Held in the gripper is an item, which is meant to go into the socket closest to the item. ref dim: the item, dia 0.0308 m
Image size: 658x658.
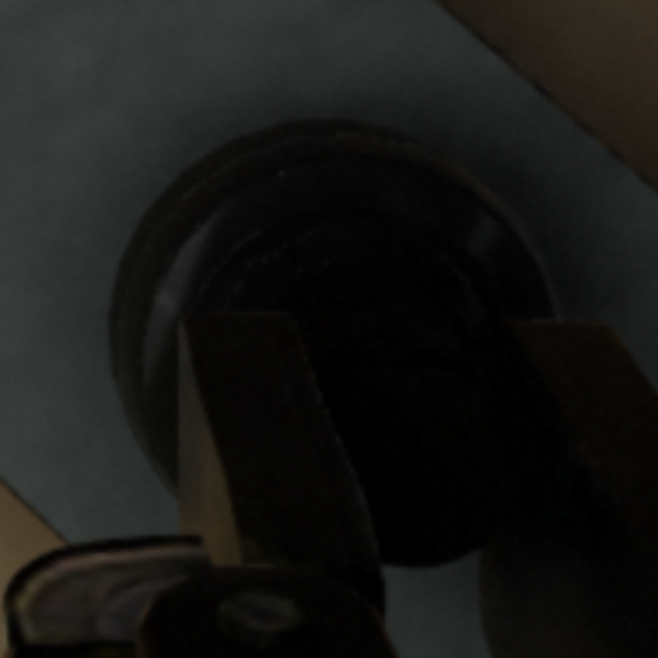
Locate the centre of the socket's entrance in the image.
(336, 347)
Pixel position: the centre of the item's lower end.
(323, 330)
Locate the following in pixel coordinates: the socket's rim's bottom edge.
(339, 572)
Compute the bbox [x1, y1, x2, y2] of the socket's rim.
[114, 125, 566, 570]
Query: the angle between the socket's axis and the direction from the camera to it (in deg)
2
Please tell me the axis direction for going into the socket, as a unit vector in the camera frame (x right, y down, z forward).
[0.19, 0.07, 0.98]
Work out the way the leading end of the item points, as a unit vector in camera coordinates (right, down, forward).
[0.03, -0.13, 0.99]
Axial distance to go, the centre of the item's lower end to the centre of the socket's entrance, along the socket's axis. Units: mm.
Unclear from nearly end-on: roughly 0 to 19 mm. A side view would settle it.
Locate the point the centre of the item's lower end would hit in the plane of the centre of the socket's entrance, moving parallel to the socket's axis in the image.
(323, 328)
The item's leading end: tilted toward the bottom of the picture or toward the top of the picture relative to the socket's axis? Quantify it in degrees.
12° up
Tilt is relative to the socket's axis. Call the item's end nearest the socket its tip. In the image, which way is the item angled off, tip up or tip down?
Tip up
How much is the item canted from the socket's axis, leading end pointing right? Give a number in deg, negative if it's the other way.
-9
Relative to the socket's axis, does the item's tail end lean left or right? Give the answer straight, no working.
Right
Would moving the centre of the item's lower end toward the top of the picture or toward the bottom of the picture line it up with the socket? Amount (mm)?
1.4 mm down
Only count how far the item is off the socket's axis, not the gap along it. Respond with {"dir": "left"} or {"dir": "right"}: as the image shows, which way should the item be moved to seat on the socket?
{"dir": "right"}
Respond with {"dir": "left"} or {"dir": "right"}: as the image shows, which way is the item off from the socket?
{"dir": "left"}
